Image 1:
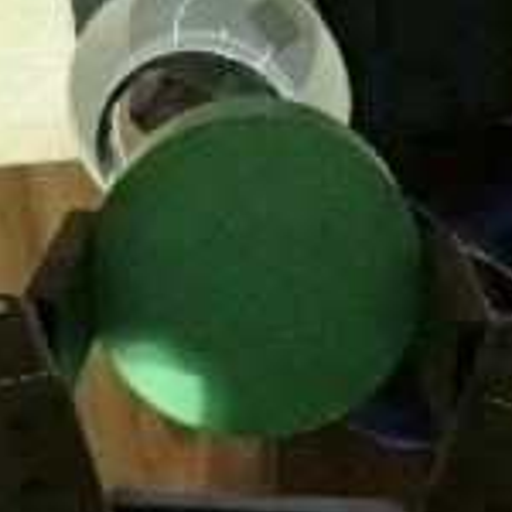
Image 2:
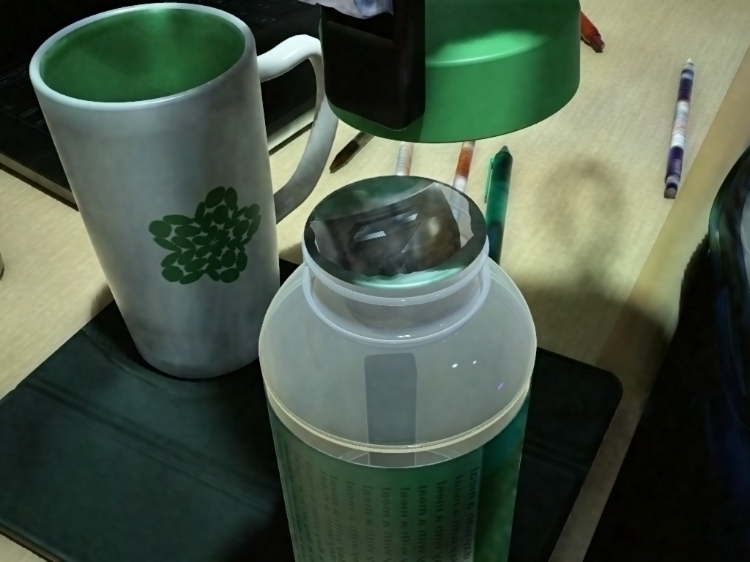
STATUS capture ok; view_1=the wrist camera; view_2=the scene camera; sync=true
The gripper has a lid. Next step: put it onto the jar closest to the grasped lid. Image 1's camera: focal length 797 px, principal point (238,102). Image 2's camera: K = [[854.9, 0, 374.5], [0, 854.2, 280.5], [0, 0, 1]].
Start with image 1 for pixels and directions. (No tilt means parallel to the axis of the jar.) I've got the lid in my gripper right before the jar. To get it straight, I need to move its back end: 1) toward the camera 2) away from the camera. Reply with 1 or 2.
2
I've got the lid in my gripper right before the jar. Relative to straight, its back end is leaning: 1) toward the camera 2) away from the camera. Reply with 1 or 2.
1
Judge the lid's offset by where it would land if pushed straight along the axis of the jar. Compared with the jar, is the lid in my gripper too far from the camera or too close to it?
It's too far from the camera.
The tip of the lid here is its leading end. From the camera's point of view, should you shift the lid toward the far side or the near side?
The near side
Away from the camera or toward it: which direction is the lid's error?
Away from the camera.
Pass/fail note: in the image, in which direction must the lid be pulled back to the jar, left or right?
Left
